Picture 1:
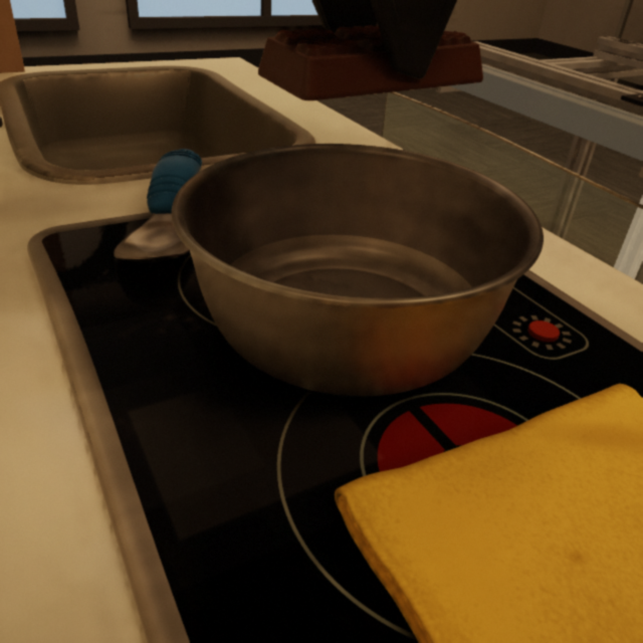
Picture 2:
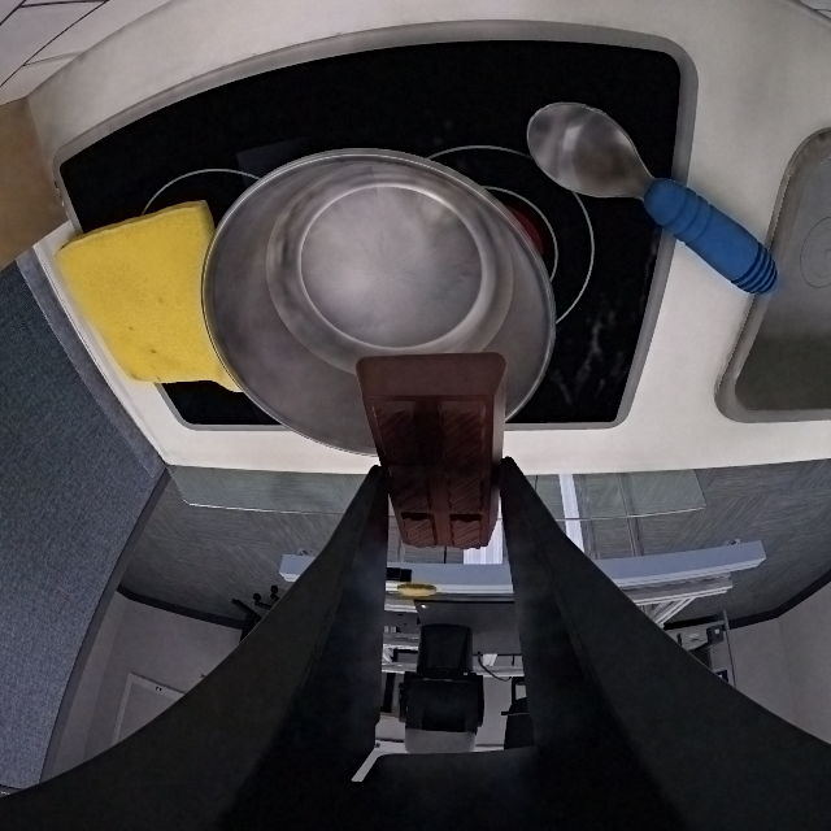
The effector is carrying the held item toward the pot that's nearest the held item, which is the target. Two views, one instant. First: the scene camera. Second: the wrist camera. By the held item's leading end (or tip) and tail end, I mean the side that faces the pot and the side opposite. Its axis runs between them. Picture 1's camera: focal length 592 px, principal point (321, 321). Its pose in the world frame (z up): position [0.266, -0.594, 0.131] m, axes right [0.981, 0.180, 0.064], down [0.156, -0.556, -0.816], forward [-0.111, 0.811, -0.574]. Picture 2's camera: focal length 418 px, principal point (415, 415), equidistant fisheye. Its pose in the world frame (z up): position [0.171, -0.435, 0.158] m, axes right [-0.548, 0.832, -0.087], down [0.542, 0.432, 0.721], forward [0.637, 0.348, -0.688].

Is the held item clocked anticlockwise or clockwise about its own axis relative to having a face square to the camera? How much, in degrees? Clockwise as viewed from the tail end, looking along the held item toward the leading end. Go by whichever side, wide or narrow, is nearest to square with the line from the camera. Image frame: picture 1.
34.9° anticlockwise

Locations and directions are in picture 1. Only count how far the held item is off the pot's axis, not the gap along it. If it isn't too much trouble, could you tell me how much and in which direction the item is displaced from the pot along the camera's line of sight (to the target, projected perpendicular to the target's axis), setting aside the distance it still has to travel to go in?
28.5 mm away from the camera

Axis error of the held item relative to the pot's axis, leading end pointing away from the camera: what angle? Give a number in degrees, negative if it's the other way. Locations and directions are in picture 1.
+0.8
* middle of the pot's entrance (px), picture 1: (358, 203)
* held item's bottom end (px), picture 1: (372, 78)
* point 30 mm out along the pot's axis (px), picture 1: (367, 111)
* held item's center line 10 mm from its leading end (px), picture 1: (375, 46)
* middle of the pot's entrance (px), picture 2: (368, 340)
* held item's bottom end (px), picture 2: (440, 455)
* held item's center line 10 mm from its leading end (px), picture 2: (438, 483)
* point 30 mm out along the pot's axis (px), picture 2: (349, 406)
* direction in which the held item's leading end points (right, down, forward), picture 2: [0.09, -0.71, 0.70]
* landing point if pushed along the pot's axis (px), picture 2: (445, 377)
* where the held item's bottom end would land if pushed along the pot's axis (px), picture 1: (362, 172)

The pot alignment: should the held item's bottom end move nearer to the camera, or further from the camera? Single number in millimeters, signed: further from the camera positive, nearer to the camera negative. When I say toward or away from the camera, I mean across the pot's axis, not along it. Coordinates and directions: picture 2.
-10.3

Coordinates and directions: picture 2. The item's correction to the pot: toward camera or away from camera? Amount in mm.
Toward camera, 10.3 mm.
